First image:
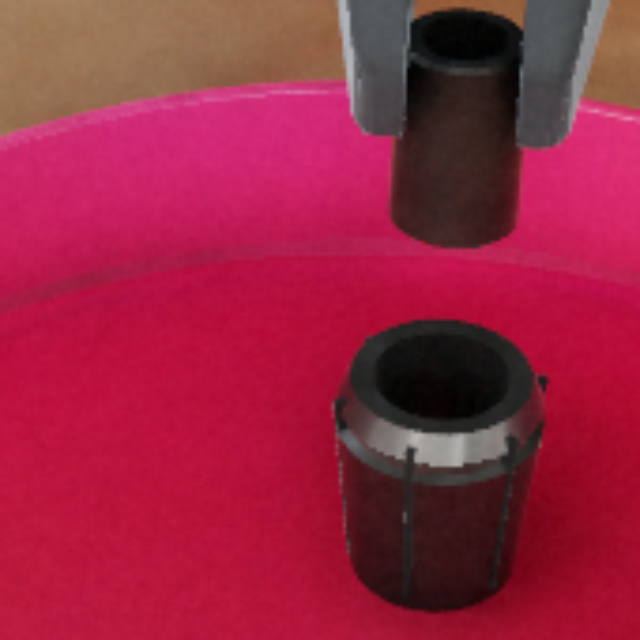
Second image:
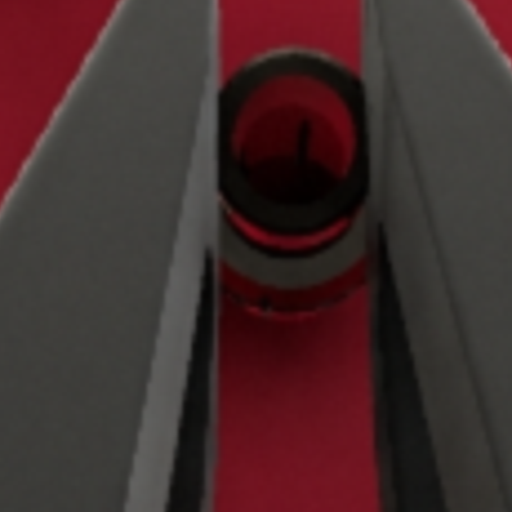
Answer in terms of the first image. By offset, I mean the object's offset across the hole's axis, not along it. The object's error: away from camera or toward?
Away from the camera.

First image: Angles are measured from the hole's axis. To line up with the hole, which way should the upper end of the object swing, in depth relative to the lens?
Toward the lens

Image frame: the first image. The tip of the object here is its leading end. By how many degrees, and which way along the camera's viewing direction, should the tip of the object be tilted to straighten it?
7° away from the camera

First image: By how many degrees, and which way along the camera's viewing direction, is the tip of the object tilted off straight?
7° toward the camera
